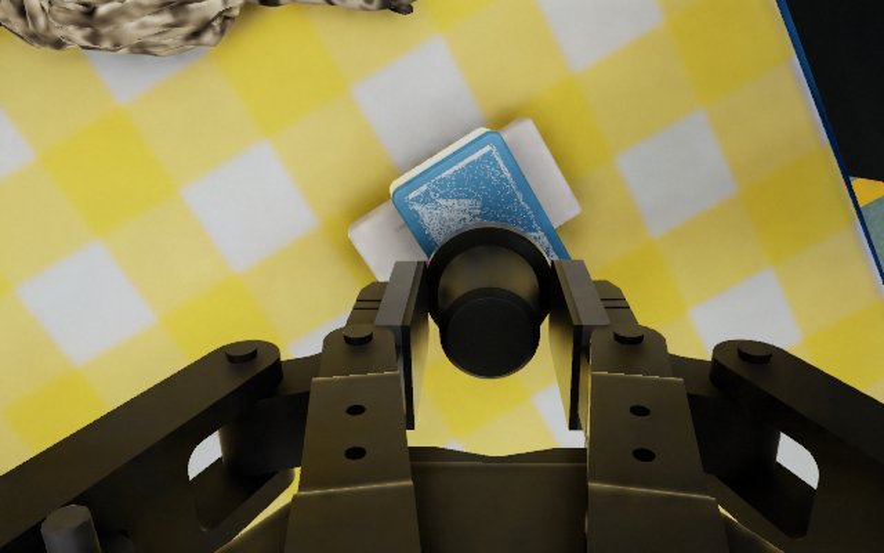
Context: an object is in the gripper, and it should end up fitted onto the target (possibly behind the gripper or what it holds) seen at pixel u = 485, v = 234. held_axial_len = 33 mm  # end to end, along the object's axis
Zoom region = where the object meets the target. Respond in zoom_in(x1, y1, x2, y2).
zoom_in(220, 10, 720, 510)
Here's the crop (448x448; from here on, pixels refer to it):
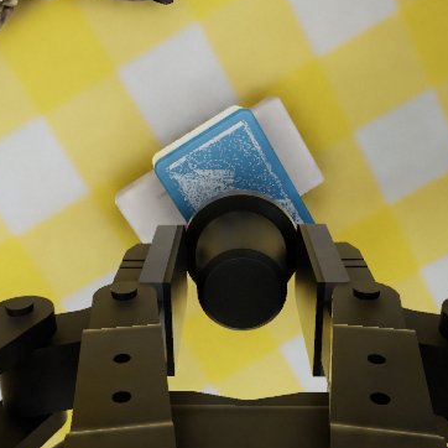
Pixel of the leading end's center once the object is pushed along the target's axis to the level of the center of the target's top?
(237, 238)
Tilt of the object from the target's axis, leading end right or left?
right
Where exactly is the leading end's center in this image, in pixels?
(240, 243)
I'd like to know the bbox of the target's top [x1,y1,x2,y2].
[149, 103, 322, 291]
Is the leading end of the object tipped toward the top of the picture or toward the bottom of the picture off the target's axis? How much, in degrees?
4° up
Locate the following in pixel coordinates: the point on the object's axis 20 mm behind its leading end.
(241, 271)
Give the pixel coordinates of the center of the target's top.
(238, 200)
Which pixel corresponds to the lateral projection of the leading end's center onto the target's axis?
(241, 204)
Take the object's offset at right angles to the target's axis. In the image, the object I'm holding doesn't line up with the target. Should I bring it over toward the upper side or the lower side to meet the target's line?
upper
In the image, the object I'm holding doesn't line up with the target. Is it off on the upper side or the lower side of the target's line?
lower
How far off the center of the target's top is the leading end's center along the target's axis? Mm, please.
Unclear from nearly end-on: about 0 to 15 mm. A side view would help.
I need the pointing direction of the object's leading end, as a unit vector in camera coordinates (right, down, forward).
[0.05, -0.33, 0.94]
